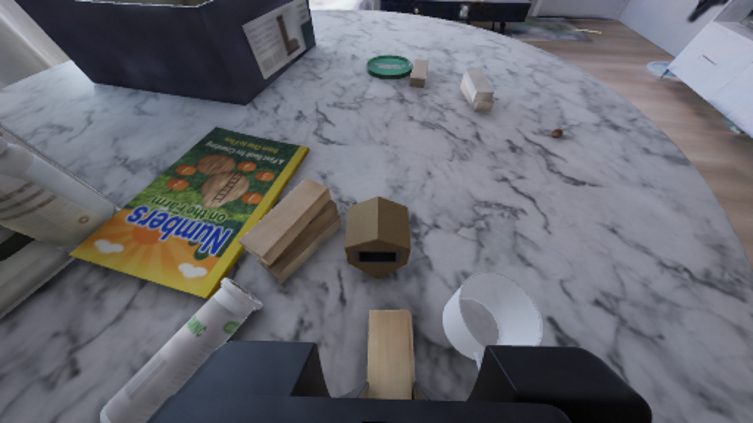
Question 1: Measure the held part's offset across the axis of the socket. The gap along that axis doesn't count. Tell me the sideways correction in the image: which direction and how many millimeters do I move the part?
Left, 8.5 mm
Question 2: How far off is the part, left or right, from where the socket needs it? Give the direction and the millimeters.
8.5 mm right
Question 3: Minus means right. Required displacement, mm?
8.5 mm
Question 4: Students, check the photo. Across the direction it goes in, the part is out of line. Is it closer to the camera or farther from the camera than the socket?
Farther
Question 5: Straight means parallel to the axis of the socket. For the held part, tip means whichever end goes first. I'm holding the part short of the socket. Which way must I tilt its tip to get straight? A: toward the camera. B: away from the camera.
B
